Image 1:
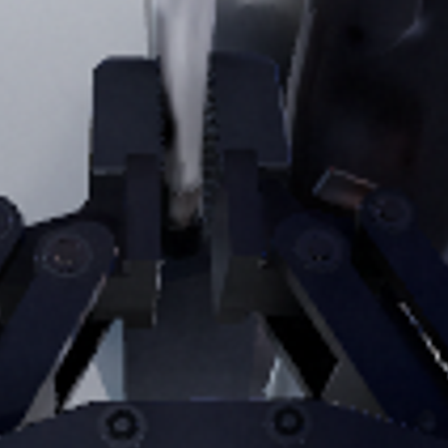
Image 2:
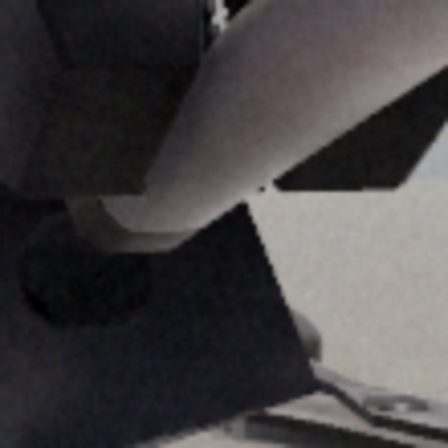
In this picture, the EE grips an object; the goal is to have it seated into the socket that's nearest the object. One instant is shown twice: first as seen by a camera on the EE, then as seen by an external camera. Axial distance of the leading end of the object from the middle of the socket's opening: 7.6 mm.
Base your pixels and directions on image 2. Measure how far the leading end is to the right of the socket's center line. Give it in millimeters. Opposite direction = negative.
1
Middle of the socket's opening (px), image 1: [178, 238]
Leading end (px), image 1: [175, 215]
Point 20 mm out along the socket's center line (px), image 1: [181, 138]
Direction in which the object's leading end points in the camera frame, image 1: [-0.02, 0.79, 0.61]
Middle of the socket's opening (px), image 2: [84, 270]
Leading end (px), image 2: [125, 203]
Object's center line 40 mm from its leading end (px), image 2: [366, 14]
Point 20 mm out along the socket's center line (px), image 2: [173, 207]
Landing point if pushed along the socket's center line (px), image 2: [93, 228]
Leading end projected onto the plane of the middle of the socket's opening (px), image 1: [174, 252]
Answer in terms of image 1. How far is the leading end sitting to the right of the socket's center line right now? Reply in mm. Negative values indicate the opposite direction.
-1
